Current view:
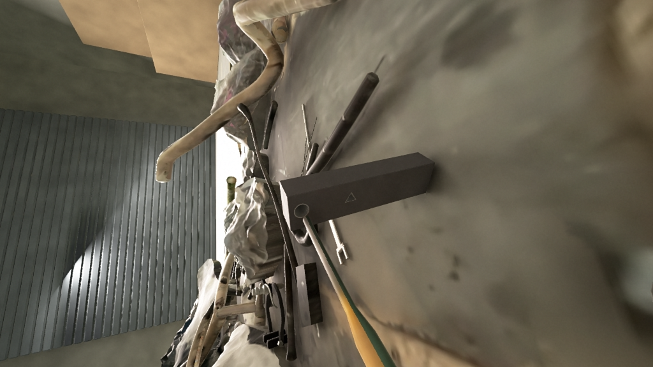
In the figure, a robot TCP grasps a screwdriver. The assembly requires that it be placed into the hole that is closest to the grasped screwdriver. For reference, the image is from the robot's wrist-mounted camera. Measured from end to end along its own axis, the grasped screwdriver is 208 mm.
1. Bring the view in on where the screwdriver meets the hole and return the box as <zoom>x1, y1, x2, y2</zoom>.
<zoom>250, 180, 350, 280</zoom>
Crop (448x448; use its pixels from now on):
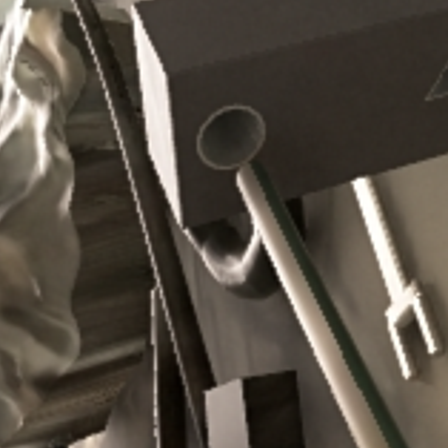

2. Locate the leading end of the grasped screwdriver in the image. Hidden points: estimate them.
[250, 173]

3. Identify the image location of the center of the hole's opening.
[231, 138]

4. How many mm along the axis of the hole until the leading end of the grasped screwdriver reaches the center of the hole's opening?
2.5 mm

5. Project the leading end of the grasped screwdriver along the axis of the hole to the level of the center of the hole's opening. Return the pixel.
[244, 160]

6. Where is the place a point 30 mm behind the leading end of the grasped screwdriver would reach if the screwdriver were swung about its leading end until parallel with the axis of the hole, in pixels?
[346, 361]

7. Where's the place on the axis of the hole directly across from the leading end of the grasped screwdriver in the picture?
[237, 150]

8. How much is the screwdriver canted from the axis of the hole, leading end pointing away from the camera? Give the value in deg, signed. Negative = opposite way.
0

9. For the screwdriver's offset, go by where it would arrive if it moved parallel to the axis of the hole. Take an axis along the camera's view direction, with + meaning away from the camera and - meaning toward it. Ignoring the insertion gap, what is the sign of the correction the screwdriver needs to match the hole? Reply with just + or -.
-

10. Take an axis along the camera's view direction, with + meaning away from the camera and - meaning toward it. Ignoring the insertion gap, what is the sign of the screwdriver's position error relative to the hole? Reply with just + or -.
+
